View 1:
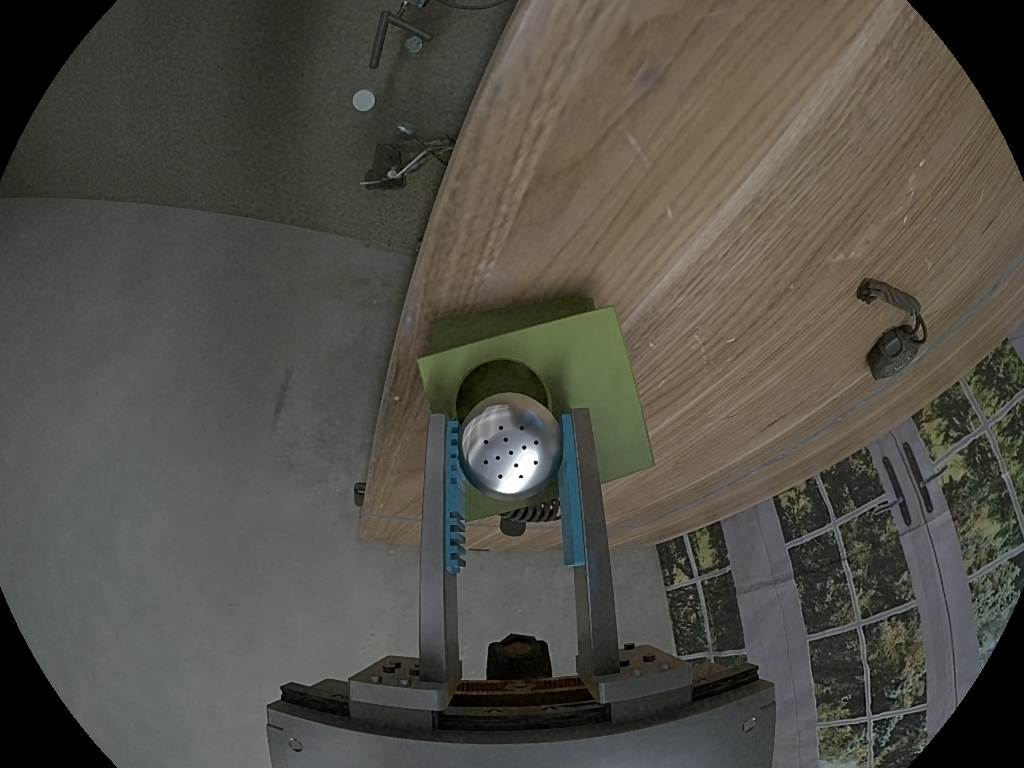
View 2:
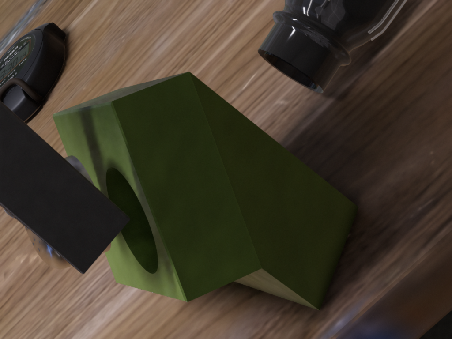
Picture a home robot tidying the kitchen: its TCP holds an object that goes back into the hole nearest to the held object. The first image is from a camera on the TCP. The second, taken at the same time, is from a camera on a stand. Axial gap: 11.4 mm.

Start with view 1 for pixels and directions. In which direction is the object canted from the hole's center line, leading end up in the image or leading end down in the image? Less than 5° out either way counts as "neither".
neither
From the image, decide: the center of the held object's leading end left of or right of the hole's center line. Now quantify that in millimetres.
right, 2.4 mm
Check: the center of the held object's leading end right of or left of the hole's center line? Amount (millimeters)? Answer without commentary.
right, 2.4 mm
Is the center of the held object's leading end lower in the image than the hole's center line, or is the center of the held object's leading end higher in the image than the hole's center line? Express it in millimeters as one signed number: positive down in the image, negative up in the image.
10.5
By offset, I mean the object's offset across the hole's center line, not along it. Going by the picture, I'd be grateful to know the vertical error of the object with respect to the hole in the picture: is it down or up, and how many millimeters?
Down, 10.5 mm
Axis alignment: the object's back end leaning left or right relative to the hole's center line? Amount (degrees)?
0°
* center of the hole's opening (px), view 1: (502, 408)
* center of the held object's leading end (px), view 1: (509, 440)
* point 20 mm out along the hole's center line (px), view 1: (502, 412)
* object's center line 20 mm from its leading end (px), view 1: (510, 451)
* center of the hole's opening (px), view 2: (131, 220)
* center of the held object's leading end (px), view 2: (89, 203)
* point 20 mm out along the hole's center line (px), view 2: (76, 243)
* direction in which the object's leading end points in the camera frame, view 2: [0.87, -0.35, 0.33]
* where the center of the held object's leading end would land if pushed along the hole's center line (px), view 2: (120, 190)
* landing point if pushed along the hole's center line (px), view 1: (508, 435)
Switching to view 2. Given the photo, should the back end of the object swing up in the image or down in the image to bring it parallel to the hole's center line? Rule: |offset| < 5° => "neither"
neither
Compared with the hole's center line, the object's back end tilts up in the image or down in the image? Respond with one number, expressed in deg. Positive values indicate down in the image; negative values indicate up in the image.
-1
